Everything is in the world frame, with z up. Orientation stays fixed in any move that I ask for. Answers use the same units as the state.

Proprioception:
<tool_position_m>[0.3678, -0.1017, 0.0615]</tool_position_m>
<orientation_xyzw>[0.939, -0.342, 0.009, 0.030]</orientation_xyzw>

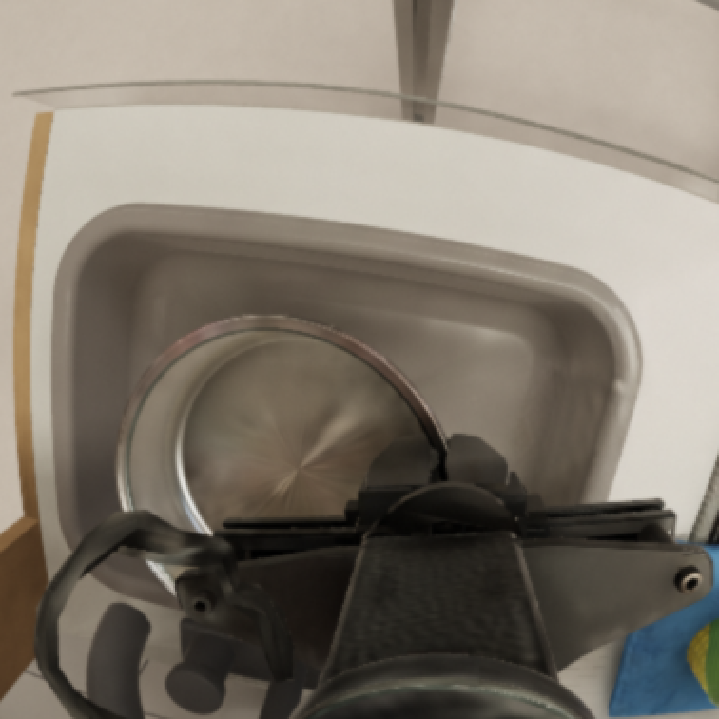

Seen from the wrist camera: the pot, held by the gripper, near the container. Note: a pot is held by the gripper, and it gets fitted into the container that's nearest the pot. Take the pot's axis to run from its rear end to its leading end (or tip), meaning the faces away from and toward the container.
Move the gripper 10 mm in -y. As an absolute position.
[0.3678, -0.1117, 0.0615]
